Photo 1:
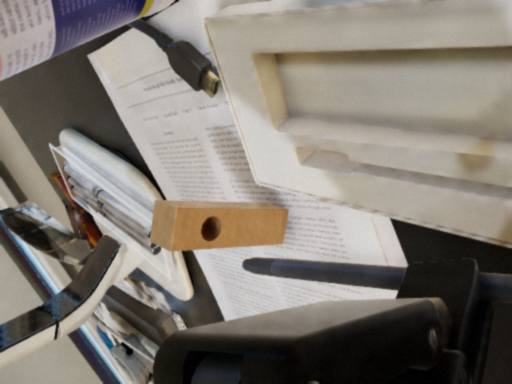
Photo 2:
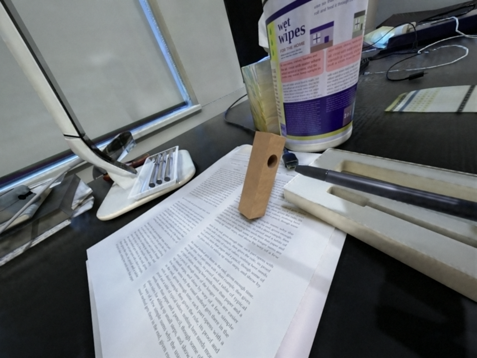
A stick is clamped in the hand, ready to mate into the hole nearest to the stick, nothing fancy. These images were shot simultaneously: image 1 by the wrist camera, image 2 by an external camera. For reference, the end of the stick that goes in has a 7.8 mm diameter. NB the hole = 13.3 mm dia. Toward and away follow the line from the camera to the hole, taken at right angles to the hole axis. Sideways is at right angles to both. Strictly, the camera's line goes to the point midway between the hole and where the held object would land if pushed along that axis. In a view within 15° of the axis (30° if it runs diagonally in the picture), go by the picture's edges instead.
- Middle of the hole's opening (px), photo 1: [211, 228]
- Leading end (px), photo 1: [244, 264]
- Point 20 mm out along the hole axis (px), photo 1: [237, 238]
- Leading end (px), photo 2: [294, 167]
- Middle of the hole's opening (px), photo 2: [272, 161]
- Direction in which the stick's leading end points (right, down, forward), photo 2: [-0.76, -0.28, 0.58]
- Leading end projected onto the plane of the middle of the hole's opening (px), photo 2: [265, 158]
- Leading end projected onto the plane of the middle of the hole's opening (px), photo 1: [206, 247]
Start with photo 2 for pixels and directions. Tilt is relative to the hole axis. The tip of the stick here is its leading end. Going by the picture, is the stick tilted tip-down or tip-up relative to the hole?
tip-down
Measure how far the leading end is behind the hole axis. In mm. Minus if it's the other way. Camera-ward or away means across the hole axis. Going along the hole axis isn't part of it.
-10.0
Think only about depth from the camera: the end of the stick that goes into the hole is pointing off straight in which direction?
Toward the camera
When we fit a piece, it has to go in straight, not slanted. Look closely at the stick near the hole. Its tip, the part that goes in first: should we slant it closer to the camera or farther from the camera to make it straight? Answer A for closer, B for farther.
B
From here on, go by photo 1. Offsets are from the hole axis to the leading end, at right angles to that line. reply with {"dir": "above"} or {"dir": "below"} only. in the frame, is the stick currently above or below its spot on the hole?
{"dir": "below"}
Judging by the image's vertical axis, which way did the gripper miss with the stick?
Down
